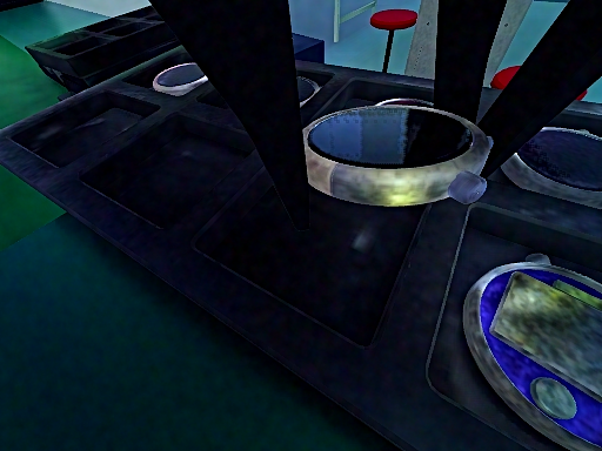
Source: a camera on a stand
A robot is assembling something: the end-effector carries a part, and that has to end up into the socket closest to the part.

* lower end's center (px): [379, 160]
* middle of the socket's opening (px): [315, 216]
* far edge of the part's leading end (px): [376, 130]
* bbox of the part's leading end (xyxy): [298, 130, 476, 211]
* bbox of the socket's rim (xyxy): [186, 144, 436, 354]
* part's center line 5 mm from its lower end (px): [381, 143]
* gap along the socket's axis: 22 mm
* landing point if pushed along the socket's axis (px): [368, 212]

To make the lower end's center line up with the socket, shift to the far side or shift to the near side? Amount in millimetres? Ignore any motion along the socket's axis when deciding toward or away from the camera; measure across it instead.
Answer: 3 mm to the near side

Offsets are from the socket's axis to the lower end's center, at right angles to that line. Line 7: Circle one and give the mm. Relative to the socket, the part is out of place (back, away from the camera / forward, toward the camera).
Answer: Back, away from the camera, 3 mm

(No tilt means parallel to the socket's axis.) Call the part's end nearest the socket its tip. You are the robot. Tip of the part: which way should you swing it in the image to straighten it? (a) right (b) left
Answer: b

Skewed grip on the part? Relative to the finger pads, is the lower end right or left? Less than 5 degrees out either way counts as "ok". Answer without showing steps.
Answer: ok

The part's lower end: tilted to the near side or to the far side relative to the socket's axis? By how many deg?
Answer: 12 degrees to the near side
